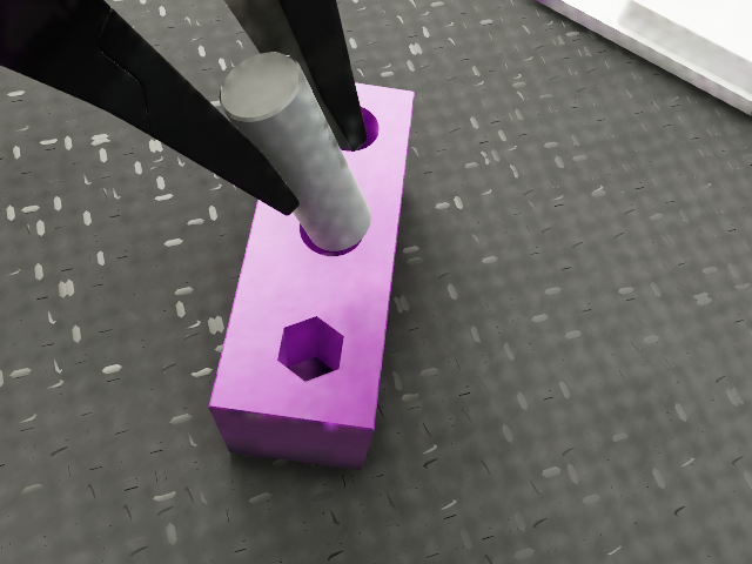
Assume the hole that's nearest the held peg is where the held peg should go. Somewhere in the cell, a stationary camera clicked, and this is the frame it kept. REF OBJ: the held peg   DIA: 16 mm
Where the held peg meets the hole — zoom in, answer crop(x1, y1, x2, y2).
crop(170, 40, 570, 440)
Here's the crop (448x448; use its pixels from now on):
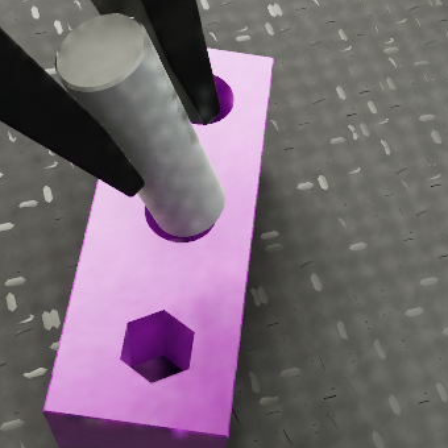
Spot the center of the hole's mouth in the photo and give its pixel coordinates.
(181, 210)
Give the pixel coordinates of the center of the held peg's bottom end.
(189, 205)
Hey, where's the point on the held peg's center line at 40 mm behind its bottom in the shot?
(120, 85)
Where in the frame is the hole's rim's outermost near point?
(179, 242)
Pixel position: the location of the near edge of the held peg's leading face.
(188, 237)
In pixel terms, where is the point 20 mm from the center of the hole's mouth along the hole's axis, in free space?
(183, 163)
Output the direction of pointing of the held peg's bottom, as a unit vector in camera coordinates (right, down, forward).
[0.25, 0.43, 0.87]
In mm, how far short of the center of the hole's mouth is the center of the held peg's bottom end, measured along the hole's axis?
17.6 mm
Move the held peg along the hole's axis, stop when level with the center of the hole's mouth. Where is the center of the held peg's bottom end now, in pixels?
(187, 244)
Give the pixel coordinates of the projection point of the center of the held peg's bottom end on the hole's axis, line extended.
(183, 169)
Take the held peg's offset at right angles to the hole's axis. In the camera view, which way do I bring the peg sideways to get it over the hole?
To the left
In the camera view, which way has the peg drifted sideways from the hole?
To the right
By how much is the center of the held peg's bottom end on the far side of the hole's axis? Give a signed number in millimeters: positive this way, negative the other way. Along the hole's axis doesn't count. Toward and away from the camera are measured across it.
-9.1
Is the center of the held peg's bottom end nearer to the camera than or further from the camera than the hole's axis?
Nearer
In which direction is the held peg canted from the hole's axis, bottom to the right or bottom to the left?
Right
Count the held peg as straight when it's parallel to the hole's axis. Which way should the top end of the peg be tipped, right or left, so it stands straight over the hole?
It should be tipped right.
